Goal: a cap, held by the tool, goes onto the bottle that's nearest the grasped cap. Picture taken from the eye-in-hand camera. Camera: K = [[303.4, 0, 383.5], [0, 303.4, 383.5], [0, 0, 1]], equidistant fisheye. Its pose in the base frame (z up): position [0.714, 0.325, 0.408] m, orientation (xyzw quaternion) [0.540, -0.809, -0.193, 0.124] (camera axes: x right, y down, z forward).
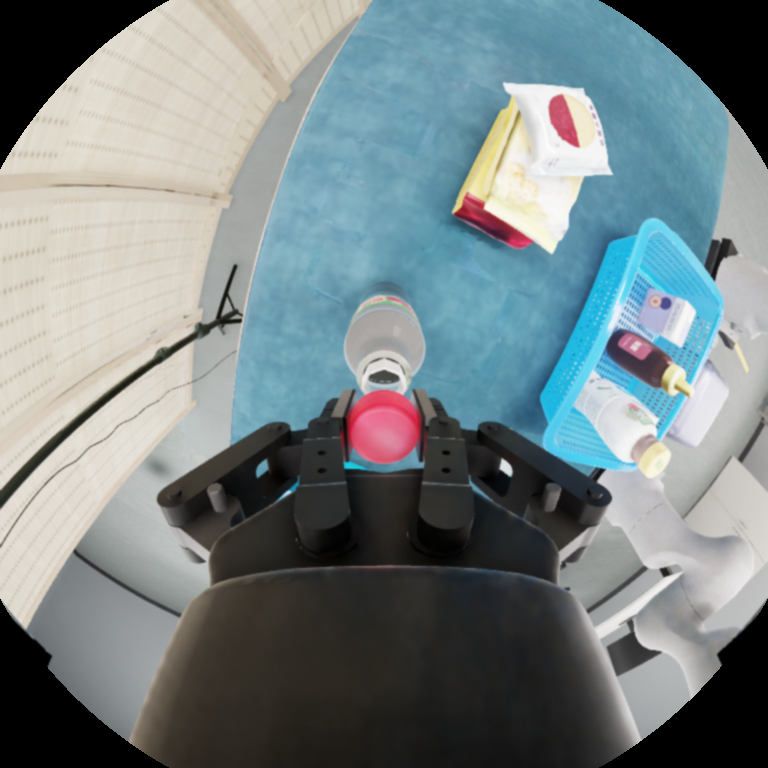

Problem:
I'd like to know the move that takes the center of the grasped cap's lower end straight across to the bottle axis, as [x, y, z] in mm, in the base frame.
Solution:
[0.7, 0.0, 0.0]
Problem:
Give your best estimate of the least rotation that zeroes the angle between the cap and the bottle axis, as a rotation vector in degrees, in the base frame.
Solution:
[-3, -6, 0]
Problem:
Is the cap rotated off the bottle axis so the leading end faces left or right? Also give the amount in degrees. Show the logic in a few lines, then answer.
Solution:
Leading end at (383, 420)
10 mm back along its center line: (384, 430)
If it were straight, that would be at (383, 433)
The difference has a component of 0.2 px right
At about 2.3 px/mm, that's 0.2 / 2.3 = 0.1 mm
Its tail end leans asin(0.1 / 10) = 1° that way, so its leading end points left
=> 1° left
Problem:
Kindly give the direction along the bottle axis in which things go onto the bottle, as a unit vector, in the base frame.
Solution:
[0.00, 0.00, -1.00]
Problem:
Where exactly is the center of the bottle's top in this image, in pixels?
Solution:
(383, 387)
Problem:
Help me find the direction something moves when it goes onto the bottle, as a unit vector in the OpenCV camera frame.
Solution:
[0.01, -0.45, 0.89]
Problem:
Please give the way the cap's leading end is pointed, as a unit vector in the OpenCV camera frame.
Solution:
[0.00, -0.34, 0.94]
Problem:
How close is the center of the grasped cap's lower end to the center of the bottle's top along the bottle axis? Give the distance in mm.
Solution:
31.9 mm
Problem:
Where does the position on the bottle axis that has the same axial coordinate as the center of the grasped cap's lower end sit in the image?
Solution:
(383, 419)
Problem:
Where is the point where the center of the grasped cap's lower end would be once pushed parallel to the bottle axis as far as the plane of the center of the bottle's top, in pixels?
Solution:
(384, 388)
